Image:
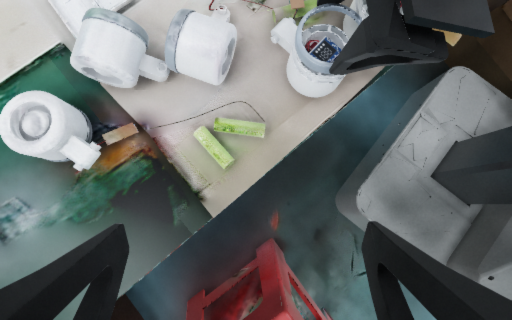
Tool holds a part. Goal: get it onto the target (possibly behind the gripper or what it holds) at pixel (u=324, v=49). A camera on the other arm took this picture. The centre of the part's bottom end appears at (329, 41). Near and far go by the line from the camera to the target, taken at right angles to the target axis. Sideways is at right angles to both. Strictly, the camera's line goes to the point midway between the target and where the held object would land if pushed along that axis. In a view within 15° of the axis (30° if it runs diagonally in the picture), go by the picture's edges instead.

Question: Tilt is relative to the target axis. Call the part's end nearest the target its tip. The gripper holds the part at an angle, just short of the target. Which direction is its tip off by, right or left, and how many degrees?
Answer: Right, 6 degrees

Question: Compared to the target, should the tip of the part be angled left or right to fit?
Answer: Left.
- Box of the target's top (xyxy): [296, 23, 352, 76]
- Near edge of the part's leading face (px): (314, 71)
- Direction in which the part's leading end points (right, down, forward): [0.08, 0.14, 0.99]
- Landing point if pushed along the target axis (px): (325, 49)
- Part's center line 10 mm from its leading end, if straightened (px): (332, 34)
